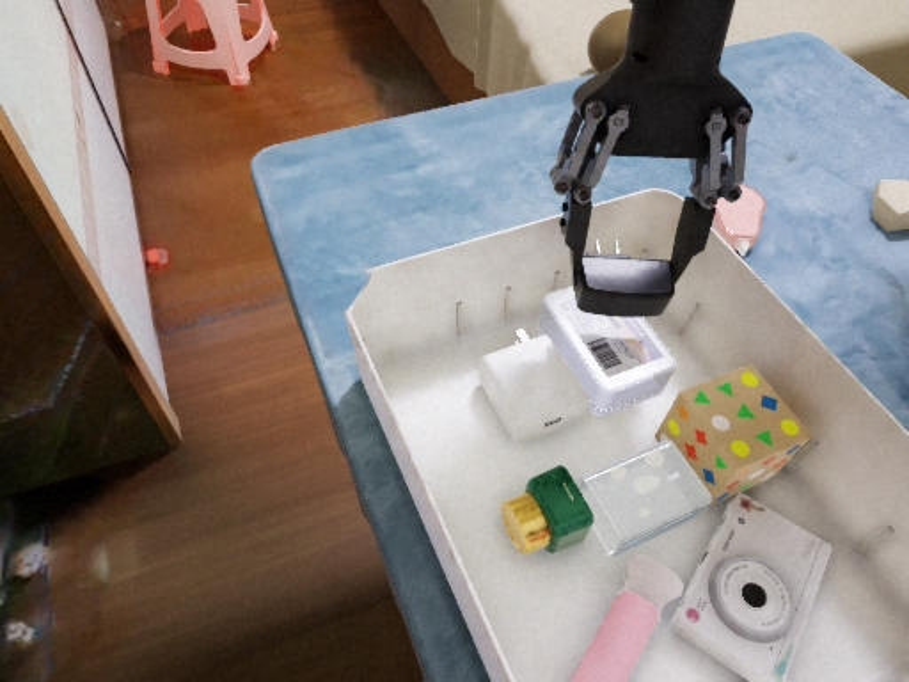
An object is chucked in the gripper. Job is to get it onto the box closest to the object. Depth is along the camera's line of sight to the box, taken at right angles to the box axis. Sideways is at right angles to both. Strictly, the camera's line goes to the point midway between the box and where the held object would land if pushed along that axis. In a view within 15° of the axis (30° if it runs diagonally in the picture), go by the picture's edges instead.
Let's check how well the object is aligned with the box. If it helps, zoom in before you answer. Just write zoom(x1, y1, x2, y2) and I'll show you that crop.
zoom(530, 210, 790, 470)
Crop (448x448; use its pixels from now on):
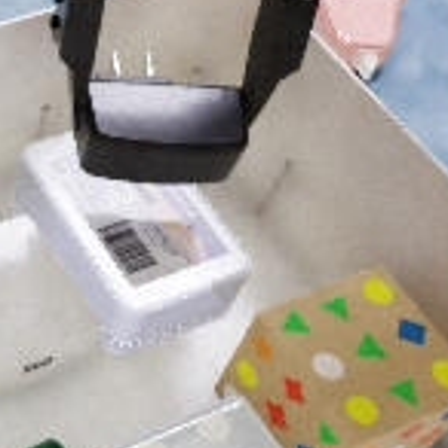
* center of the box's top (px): [133, 205]
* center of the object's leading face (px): [151, 152]
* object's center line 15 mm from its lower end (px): [162, 128]
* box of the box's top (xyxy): [14, 108, 262, 317]
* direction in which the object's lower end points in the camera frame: [-0.05, 0.54, 0.84]
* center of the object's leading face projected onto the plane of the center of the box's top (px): [132, 204]
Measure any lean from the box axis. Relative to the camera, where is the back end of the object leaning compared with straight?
Toward the camera
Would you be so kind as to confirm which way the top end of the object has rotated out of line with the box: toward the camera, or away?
Toward
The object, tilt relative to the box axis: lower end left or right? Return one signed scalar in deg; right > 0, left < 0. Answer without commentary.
-2
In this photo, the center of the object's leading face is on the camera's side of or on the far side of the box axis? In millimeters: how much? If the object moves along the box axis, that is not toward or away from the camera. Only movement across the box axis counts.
0.3 mm to the far side
